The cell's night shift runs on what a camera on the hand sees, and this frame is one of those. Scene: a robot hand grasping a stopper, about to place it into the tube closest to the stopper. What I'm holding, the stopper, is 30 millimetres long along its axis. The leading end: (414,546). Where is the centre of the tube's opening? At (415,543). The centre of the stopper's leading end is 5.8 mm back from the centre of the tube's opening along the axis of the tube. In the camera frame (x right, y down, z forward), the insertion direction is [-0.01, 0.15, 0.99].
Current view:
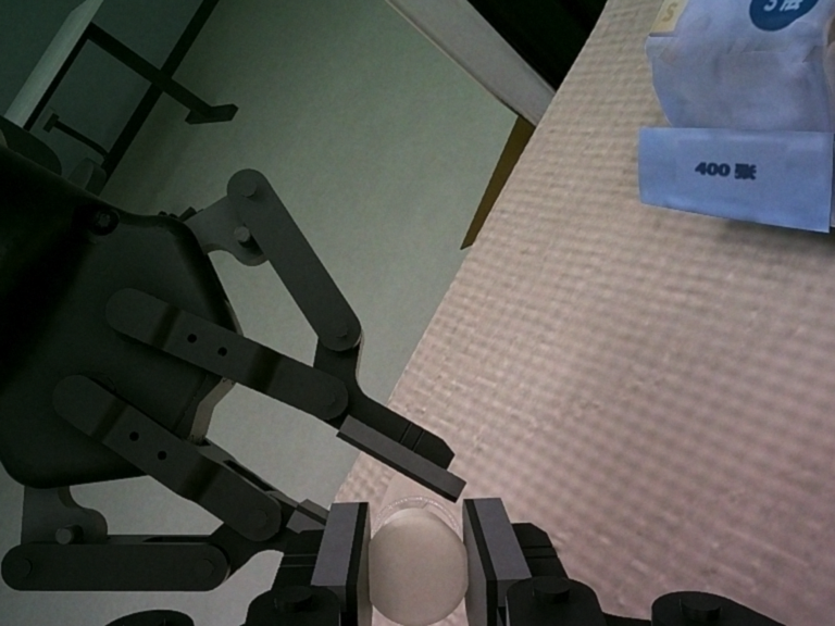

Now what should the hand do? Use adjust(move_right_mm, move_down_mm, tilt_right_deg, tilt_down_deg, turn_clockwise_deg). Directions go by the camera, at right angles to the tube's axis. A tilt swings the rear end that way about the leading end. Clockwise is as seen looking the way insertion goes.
adjust(0.4, 0.0, 0, -1, 0)
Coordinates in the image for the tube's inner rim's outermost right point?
(456,543)
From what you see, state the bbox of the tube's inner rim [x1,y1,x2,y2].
[375, 502, 455, 585]
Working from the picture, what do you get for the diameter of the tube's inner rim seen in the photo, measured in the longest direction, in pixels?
84 px
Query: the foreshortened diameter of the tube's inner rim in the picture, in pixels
81 px
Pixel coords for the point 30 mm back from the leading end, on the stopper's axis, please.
(416,571)
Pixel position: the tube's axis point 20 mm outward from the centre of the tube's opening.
(416,555)
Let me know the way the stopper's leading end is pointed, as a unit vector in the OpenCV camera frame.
[-0.02, 0.12, 0.99]
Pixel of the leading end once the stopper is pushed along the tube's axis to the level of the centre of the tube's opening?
(413,543)
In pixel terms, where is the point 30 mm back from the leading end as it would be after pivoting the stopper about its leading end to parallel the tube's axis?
(415,567)
